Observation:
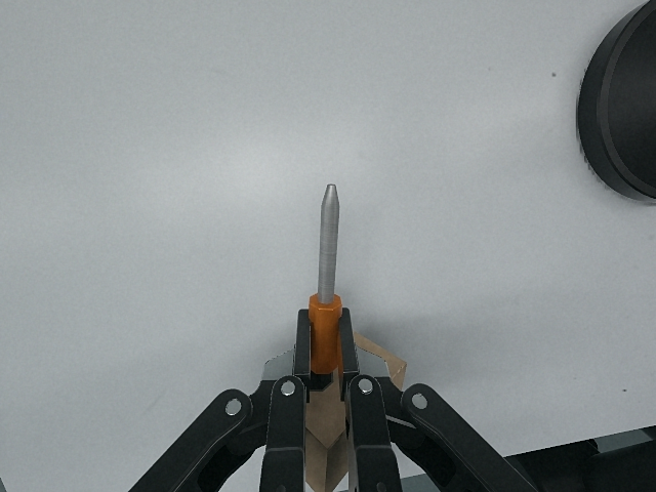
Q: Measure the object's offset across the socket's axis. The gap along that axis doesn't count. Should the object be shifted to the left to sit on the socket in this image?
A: Yes
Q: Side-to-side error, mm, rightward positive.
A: 4 mm
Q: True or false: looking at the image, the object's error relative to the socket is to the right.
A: True
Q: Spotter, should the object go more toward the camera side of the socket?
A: Yes
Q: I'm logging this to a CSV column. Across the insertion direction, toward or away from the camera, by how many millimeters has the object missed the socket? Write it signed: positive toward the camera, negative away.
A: -4
